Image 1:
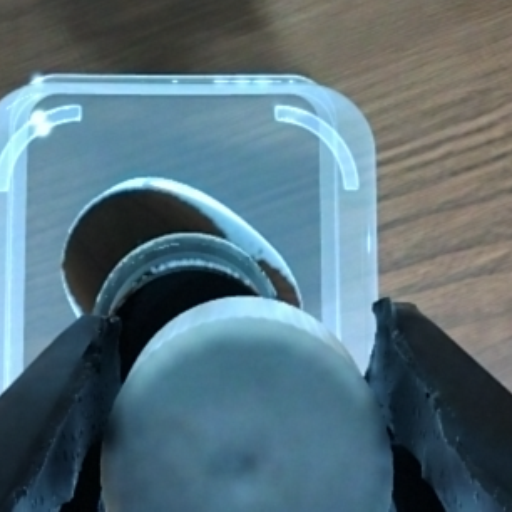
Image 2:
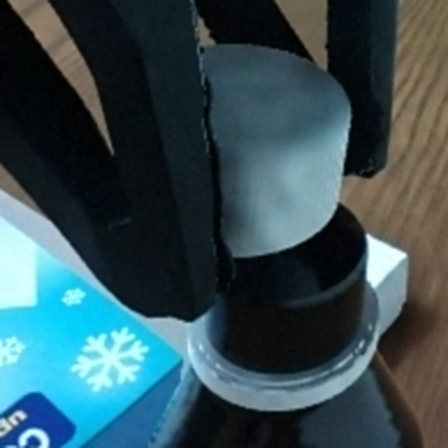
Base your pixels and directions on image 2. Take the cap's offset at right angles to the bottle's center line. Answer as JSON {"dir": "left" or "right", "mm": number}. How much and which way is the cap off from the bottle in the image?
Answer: {"dir": "left", "mm": 7.7}
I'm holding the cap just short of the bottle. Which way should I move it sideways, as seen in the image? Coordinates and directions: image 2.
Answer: Right.
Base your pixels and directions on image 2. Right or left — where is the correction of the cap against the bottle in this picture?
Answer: Right
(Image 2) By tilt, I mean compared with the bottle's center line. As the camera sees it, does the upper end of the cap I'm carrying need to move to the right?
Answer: No
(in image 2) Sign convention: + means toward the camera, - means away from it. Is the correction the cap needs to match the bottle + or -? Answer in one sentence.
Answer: The correction is -.
